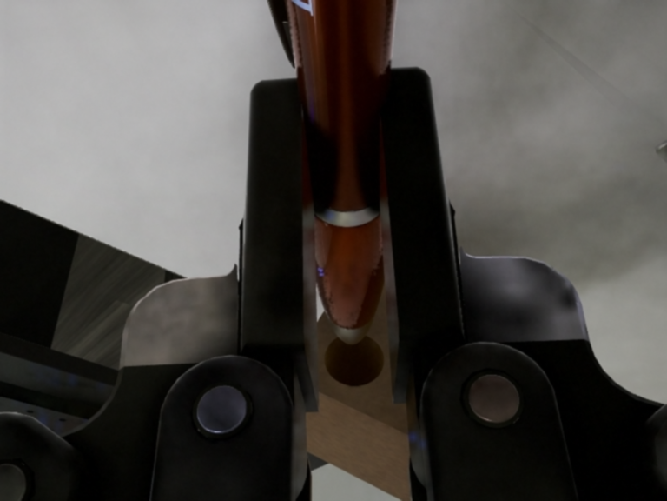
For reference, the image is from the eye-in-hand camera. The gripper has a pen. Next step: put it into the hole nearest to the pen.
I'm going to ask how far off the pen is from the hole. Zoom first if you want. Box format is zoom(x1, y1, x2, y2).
zoom(180, 151, 530, 501)
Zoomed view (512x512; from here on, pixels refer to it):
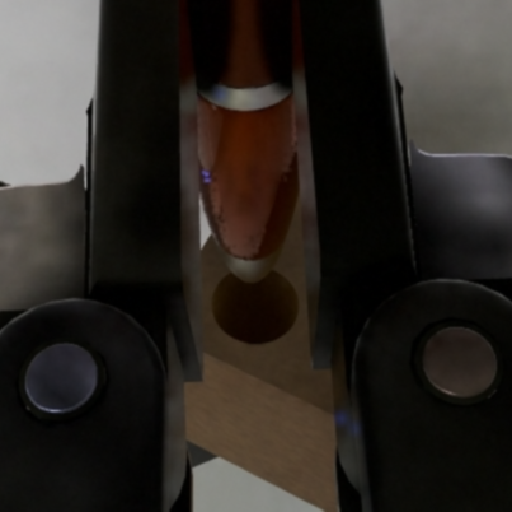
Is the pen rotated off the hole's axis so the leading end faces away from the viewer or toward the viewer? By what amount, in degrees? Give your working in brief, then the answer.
Leading end at [251, 271]
50 mm back along its center line: [243, 78]
If it were straight, that would be at [253, 34]
The difference has a component of 41.4 px toward the viewer
At about 7.09 px/mm, that's 41.4 / 7.09 = 5.8 mm
Its back end leans asin(5.8 / 50) = 7° that way, so its leading end points away from the viewer
=> away, 7 degrees
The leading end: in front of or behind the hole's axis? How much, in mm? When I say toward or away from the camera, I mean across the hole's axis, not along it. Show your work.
Leading end at [251, 271], hole at [255, 304]
Gap along the axis ≈ 17.2 mm
Pushed straight in, it lands at [250, 326]
Its miss has a component of 22.0 px toward the viewer
Scale that way ≈ 5.59 px/mm
Offset = 22.0 / 5.59 = 3.9 mm
=> in front, 3.9 mm
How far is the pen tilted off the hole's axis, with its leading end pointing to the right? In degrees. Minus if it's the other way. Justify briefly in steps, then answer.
Leading end at [251, 271]
50 mm back along its center line: [243, 78]
If it were straight, that would be at [253, 34]
The difference has a component of 9.2 px to the left
At about 9.51 px/mm, that's 9.2 / 9.51 = 1.0 mm
Its back end leans asin(1.0 / 50) = 1° that way, so its leading end points to the right
=> 1
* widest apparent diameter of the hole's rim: 87 px
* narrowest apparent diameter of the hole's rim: 77 px
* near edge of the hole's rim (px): [254, 344]
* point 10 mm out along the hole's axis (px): [255, 273]
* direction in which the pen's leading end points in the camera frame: [0.04, 0.51, 0.86]
